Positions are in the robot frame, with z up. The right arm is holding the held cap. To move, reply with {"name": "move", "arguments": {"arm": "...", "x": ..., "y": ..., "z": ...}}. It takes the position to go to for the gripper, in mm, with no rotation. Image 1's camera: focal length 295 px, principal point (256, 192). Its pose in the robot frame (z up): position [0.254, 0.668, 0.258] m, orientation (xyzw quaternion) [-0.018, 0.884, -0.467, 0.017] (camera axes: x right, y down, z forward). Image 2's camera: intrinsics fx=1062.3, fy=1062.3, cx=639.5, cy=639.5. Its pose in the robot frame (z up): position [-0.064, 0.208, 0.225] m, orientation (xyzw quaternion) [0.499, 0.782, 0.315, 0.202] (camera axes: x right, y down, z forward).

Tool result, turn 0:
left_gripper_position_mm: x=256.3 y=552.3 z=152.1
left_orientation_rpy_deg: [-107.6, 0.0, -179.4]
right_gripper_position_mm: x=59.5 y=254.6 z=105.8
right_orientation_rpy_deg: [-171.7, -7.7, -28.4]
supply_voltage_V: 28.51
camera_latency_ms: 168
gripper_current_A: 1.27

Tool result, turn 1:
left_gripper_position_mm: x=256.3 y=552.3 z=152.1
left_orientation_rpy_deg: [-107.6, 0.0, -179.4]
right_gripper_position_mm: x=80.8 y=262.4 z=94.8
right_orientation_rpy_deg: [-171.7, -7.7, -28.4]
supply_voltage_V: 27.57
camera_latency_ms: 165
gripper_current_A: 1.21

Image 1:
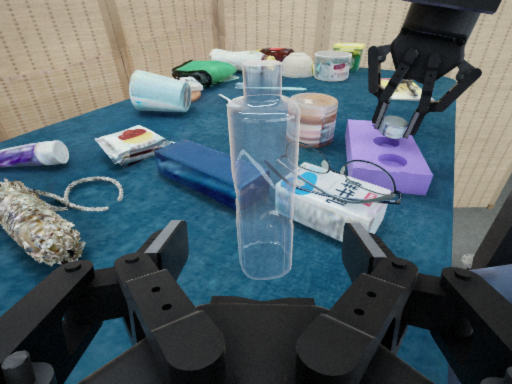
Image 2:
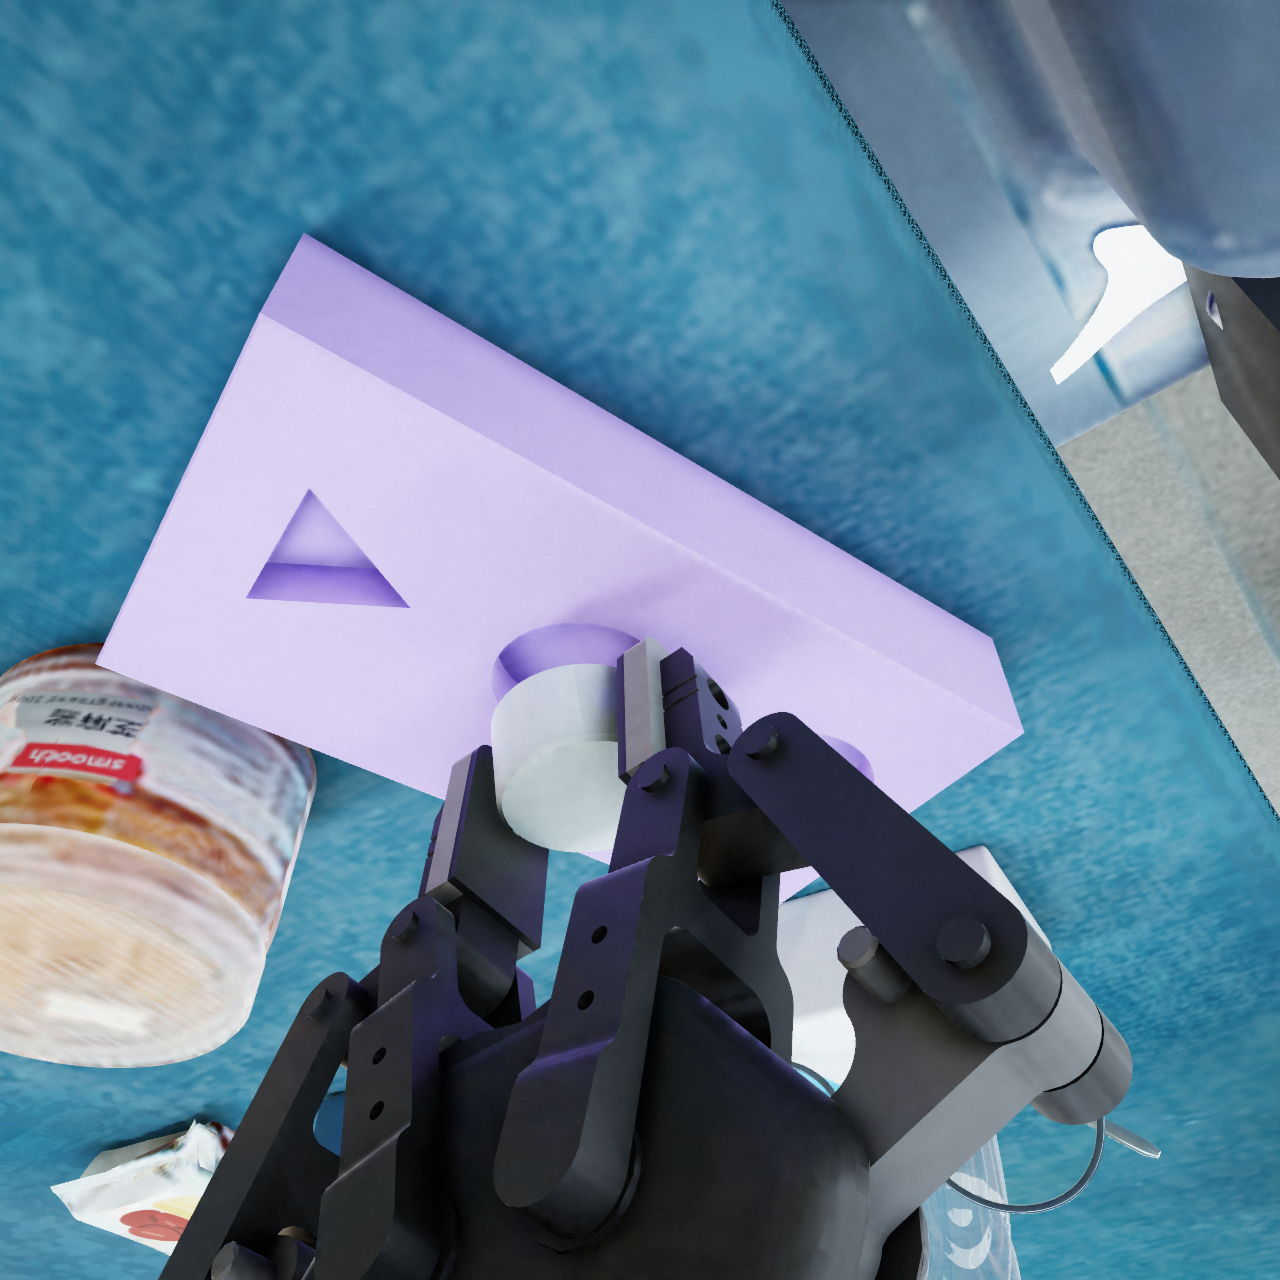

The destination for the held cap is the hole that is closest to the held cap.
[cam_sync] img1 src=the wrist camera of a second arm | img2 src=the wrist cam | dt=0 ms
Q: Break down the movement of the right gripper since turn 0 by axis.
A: x=21.3 y=7.8 z=-11.0
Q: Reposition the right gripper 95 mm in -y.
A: {"name": "move", "arguments": {"arm": "right", "x": 80.8, "y": 167.4, "z": 94.8}}
